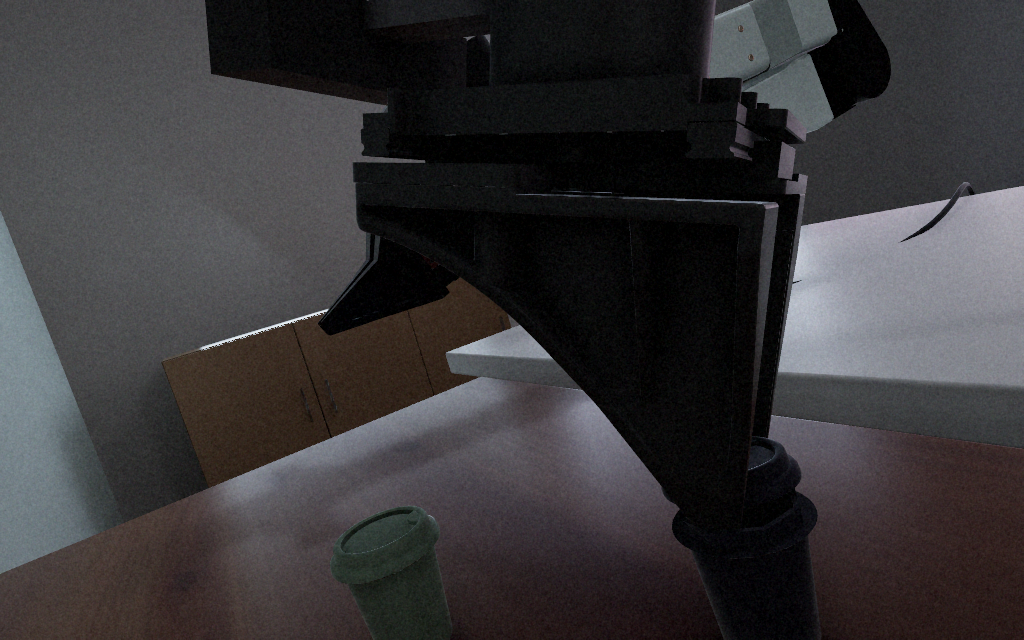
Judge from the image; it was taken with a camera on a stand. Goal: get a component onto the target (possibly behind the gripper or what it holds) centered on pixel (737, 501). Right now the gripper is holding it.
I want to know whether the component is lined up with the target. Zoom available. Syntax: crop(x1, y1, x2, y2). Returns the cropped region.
crop(650, 370, 880, 600)
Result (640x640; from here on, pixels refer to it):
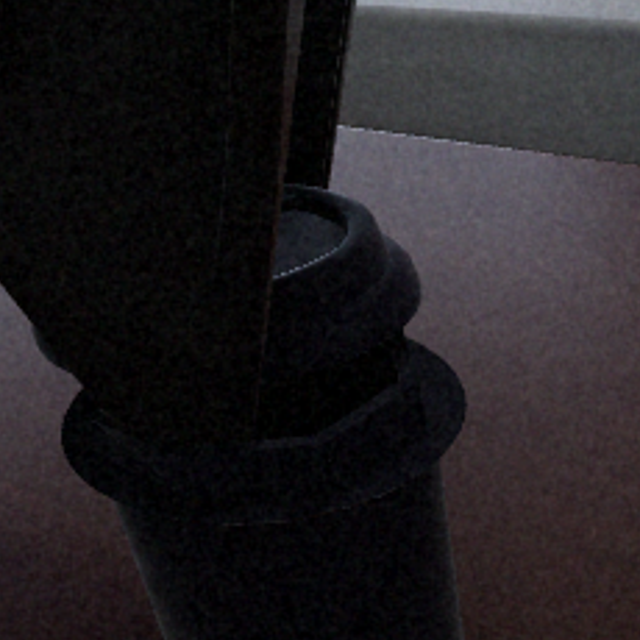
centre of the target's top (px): (243, 366)
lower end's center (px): (220, 308)
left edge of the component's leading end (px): (33, 335)
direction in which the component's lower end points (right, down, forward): [0.24, 0.97, 0.06]
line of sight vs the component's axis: 68°
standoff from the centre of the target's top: 0.0017 m
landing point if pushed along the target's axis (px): (224, 325)
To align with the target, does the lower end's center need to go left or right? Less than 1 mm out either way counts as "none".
none
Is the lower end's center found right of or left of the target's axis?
left
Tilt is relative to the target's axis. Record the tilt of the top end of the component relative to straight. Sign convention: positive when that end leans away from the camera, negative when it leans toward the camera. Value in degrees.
4°
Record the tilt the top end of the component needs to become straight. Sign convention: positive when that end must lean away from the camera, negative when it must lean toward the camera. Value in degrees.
-4°
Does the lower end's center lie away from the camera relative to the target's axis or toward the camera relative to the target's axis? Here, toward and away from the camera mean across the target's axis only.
away
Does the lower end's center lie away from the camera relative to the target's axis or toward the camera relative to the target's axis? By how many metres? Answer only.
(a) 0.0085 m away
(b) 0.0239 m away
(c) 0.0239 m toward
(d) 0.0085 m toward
a
